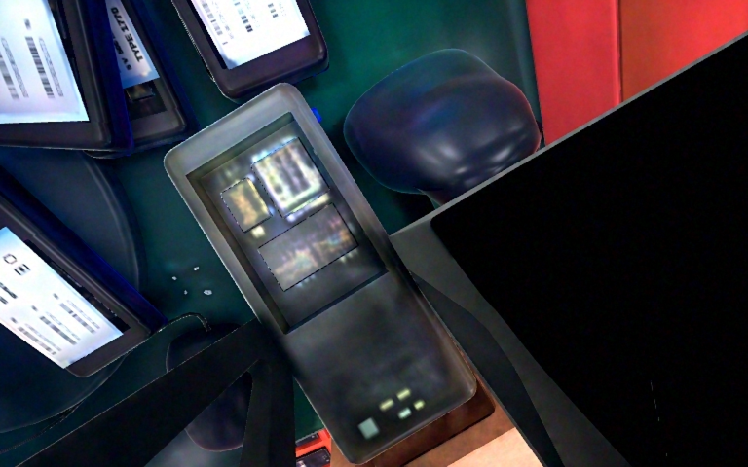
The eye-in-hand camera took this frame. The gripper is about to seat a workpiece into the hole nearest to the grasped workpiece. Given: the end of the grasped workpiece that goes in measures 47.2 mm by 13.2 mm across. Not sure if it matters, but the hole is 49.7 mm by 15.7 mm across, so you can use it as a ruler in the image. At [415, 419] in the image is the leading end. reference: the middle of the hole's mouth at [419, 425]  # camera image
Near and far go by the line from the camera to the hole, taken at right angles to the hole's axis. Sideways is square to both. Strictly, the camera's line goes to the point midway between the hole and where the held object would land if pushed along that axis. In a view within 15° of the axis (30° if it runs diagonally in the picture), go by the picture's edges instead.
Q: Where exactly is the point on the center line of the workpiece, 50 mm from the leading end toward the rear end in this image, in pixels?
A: [334, 288]
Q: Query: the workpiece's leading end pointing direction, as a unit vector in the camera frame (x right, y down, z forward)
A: [0.52, 0.85, 0.01]
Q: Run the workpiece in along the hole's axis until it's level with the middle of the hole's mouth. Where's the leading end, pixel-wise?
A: [420, 425]
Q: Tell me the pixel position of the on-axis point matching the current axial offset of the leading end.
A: [415, 419]
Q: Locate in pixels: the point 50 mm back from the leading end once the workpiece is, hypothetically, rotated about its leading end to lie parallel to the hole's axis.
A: [333, 306]
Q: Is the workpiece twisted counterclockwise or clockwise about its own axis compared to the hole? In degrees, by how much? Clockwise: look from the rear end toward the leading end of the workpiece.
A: 0 deg
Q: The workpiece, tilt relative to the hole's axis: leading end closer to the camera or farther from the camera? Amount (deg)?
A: Closer, 17 deg
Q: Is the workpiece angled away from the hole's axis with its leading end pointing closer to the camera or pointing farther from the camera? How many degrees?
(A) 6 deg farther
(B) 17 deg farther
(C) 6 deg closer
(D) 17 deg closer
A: D
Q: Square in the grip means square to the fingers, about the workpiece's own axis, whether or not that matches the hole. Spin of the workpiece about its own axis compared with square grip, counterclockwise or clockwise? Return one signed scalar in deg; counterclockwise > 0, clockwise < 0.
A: 1
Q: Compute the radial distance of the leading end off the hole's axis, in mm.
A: 0.1 mm
